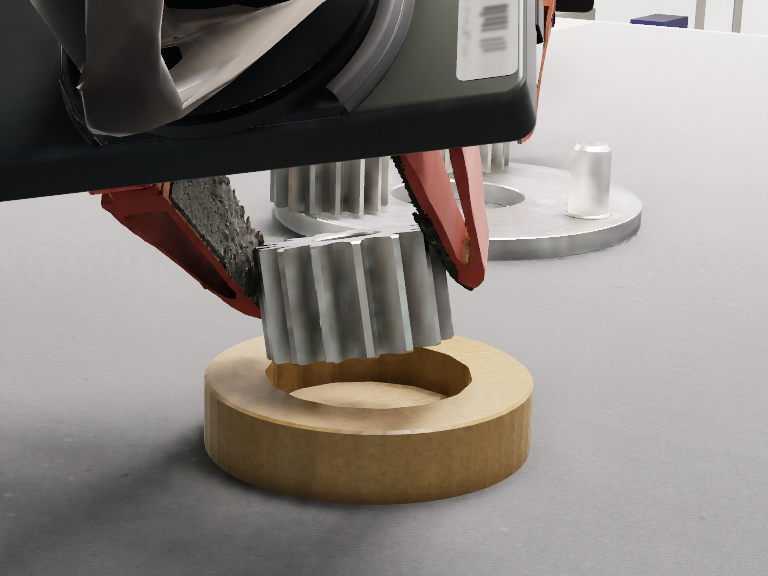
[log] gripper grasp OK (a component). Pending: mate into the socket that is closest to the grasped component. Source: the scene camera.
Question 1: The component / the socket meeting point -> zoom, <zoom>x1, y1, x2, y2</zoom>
<zoom>200, 160, 570, 530</zoom>
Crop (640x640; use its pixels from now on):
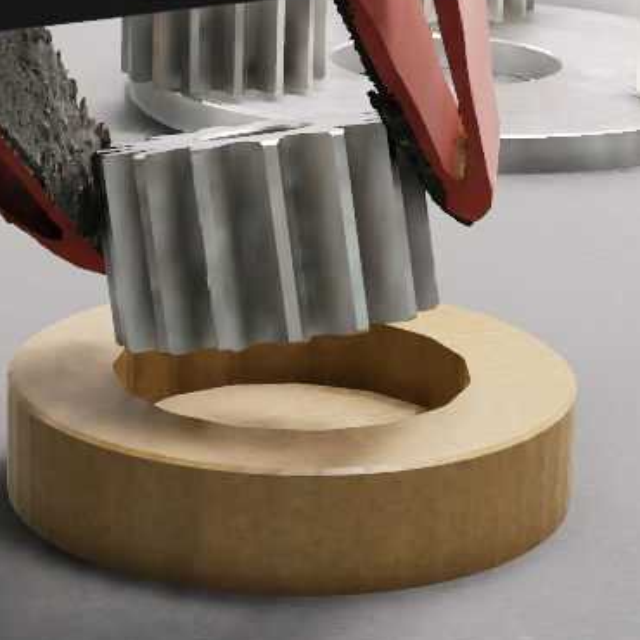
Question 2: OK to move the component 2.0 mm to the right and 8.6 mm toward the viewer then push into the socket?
Not yet. That move goes the wrong way. Tilt the component's rear end 8.9° to the right and 10.1° toward the viewer, pivoting on its leading end. Move the component 2.0 mm to the right and 8.6 mm away from the viewer. Then guide it straight in.
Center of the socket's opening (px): (292, 367)
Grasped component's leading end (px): (278, 324)
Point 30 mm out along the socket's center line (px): (297, 150)
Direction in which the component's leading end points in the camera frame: [0.13, 0.99, 0.10]
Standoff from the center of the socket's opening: 8.9 mm
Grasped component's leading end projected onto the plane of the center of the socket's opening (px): (277, 389)
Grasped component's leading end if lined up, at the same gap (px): (293, 304)
